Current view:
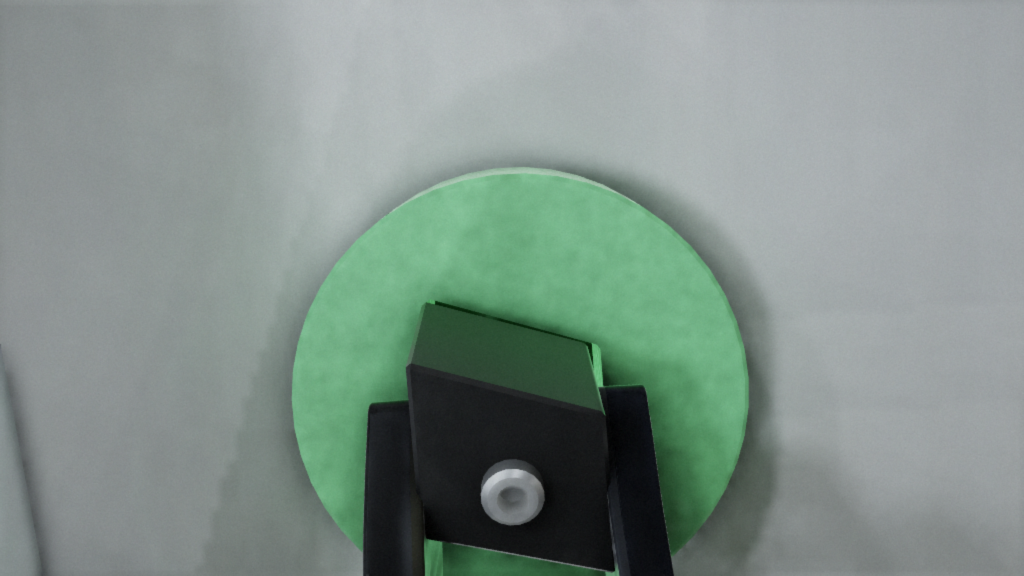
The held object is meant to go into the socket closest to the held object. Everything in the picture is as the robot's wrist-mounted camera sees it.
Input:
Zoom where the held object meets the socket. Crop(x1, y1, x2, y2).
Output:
crop(270, 116, 730, 576)
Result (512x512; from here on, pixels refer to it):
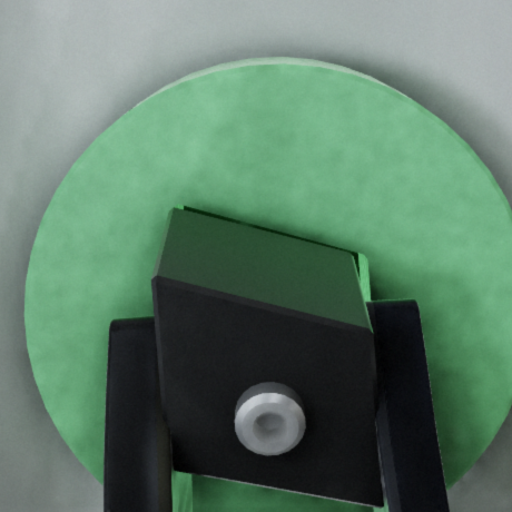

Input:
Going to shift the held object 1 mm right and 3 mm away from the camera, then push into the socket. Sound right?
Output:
Not yet. Tilt the held object's back end 7 degrees toward the camera, pivoting on its leading end. Then make that move, and slide it straight in.

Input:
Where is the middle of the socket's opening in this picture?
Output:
[279, 321]

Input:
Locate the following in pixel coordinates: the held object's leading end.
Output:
[270, 309]

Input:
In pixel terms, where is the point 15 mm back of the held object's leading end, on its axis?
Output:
[272, 359]

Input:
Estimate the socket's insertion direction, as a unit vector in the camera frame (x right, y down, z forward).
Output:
[-0.01, -0.18, 0.98]

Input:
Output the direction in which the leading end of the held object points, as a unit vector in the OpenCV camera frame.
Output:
[-0.01, -0.30, 0.95]

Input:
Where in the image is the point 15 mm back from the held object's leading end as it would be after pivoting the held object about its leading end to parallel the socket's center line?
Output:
[271, 345]

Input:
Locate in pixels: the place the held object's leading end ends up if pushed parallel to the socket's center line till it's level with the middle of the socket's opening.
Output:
[270, 303]

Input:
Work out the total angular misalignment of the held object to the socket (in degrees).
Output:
7
